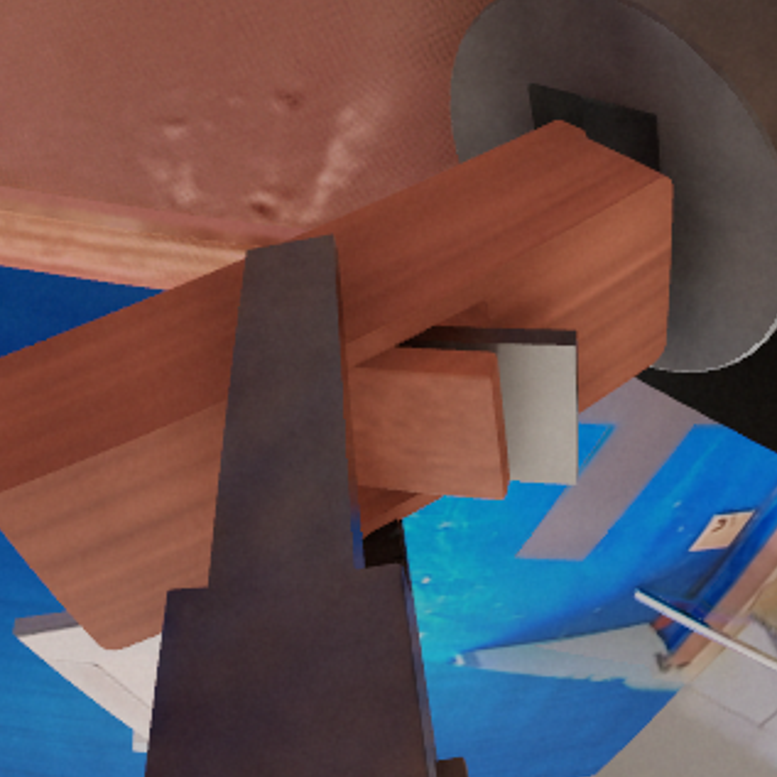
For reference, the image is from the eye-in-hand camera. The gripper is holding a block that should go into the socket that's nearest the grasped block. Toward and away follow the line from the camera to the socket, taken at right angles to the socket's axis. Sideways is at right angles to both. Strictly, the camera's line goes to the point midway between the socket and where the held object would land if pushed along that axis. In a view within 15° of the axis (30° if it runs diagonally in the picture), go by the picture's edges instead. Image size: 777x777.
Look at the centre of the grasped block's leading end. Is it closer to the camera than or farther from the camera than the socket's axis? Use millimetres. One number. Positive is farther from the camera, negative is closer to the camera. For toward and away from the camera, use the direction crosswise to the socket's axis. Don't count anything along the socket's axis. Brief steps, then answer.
Leading end at [614, 237], socket at [598, 195]
Gap along the axis ≈ 4.9 mm
Pushed straight in, it lands at [630, 224]
Its miss has a component of 7.2 px closer to the camera
Scale that way ≈ 3.38 px/mm
Offset = 7.2 / 3.38 = 2.1 mm
So: -2.1
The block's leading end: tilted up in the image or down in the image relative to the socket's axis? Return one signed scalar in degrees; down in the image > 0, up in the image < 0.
8
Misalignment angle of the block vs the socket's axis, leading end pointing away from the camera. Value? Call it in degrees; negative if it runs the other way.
-4
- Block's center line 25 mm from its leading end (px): [505, 299]
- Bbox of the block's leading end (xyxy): [559, 116, 673, 355]
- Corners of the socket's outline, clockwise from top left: [526, 81], [656, 114], [665, 306], [552, 257]
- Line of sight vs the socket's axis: 51 degrees
